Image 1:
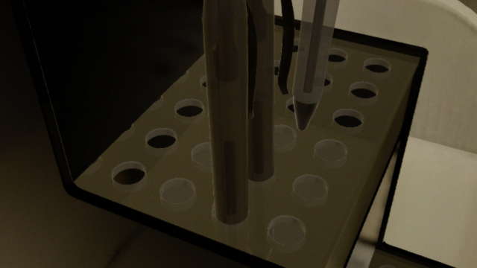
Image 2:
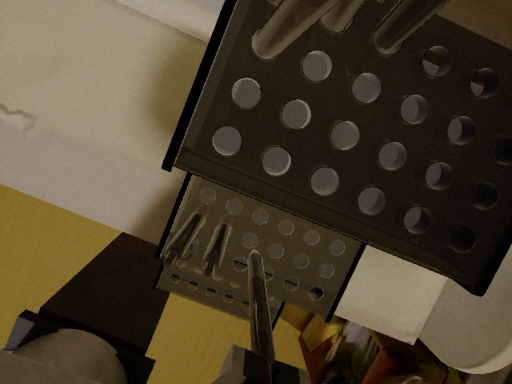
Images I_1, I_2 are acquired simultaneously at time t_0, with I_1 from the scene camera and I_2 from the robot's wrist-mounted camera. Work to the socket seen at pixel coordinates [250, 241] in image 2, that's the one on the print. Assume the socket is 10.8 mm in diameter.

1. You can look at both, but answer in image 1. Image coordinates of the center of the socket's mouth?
(280, 135)

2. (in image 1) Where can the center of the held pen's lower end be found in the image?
(301, 128)

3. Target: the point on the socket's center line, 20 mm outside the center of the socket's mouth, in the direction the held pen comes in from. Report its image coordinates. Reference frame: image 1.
(282, 89)

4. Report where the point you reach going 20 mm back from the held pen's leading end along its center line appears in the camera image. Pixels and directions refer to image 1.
(308, 83)

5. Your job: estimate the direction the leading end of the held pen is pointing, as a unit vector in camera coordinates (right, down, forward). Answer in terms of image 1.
[-0.05, 0.77, 0.64]

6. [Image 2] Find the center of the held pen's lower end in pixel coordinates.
(254, 251)

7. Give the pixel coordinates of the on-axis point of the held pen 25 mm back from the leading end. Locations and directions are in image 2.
(255, 265)

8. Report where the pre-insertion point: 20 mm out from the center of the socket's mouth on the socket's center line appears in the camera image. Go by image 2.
(251, 249)

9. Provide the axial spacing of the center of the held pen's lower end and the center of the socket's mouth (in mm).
0.9 mm

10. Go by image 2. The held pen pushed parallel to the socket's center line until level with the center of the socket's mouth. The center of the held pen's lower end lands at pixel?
(254, 251)

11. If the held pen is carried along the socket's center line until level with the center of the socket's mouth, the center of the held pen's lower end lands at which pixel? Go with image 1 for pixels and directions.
(301, 130)

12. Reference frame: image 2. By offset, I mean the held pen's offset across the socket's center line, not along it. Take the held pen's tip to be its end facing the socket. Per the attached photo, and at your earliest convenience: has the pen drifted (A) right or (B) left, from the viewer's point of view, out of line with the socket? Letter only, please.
A

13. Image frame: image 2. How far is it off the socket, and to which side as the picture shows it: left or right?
1.9 mm to the right

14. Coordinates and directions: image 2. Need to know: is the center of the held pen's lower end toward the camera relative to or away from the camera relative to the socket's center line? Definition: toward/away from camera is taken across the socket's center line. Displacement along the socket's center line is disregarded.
away

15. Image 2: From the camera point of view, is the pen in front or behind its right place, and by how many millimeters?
Behind, 8.0 mm

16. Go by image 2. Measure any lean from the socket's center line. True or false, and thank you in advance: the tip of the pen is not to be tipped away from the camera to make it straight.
False

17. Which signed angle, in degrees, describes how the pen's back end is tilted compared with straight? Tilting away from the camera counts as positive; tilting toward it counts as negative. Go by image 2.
+4°

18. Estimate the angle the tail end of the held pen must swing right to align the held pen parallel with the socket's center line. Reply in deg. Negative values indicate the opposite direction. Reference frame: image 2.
+1

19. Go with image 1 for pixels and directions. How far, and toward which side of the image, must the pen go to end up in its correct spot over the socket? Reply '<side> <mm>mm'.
left 7.5mm
